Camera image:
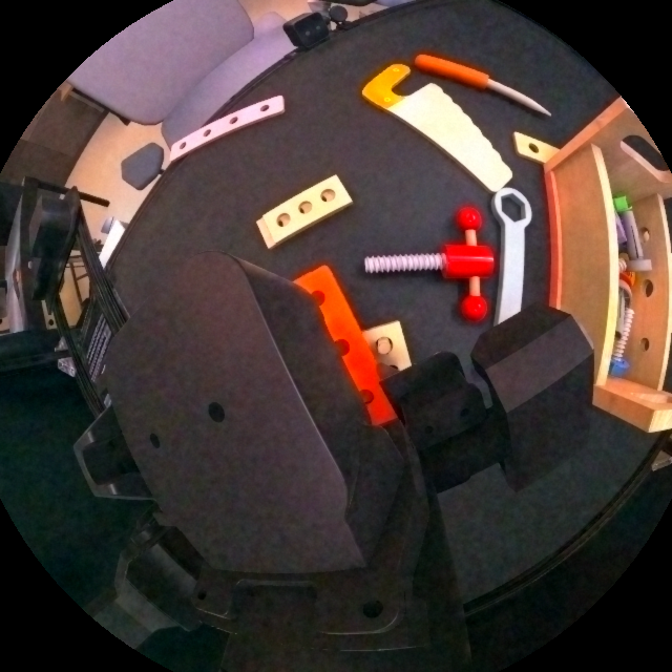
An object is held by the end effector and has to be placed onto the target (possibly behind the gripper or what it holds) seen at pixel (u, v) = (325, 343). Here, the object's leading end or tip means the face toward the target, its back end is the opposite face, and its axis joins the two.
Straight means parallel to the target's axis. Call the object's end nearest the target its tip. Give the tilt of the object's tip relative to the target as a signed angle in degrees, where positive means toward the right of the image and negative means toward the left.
+4°
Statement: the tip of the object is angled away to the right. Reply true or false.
true
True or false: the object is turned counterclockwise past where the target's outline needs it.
True
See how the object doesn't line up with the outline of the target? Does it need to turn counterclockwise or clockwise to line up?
clockwise
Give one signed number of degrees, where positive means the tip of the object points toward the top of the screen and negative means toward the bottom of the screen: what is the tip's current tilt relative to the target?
-6
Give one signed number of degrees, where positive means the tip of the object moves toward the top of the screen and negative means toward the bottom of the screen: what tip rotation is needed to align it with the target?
6
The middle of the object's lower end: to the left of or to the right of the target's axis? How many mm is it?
18 mm right
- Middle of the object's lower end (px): [344, 348]
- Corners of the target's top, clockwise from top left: [279, 287], [313, 269], [373, 399], [338, 413]
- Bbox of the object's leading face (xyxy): [291, 266, 400, 430]
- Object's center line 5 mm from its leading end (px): [342, 348]
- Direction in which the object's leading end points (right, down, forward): [0.25, 0.01, 0.97]
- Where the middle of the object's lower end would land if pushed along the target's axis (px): [348, 343]
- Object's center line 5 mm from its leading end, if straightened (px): [343, 349]
